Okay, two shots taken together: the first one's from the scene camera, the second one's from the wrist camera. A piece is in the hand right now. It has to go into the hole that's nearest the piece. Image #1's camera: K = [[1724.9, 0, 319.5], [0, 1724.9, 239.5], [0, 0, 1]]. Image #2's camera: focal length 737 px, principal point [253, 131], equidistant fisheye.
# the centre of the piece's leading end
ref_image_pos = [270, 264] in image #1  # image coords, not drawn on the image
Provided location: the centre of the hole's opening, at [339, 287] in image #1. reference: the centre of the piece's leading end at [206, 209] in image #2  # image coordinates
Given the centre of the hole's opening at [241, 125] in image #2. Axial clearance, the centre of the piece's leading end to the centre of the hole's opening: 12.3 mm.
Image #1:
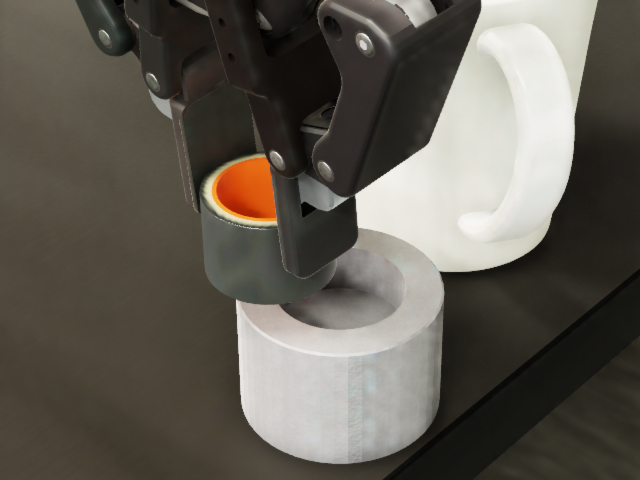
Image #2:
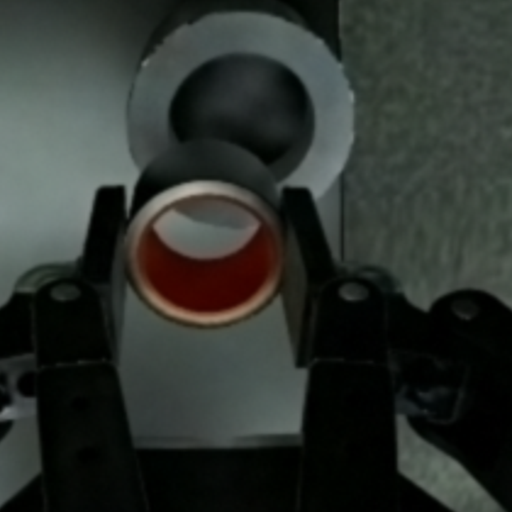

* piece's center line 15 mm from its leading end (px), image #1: [269, 219]
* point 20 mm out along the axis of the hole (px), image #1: [339, 229]
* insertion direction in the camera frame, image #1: [0.01, 0.80, 0.60]
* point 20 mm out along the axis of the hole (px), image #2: [247, 152]
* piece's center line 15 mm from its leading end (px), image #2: [206, 236]
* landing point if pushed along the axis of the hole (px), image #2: [205, 189]
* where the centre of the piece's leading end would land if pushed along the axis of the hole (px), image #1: [272, 299]

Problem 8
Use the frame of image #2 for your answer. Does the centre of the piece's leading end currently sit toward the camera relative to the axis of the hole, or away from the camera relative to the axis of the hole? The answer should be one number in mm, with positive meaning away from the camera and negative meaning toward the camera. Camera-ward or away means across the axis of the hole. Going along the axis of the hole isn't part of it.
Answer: 16

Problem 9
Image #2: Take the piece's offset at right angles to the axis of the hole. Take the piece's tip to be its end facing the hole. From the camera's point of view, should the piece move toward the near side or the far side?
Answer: Toward the near side.

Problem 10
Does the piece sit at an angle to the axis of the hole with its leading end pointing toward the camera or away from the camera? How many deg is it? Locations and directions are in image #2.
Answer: 0 degrees
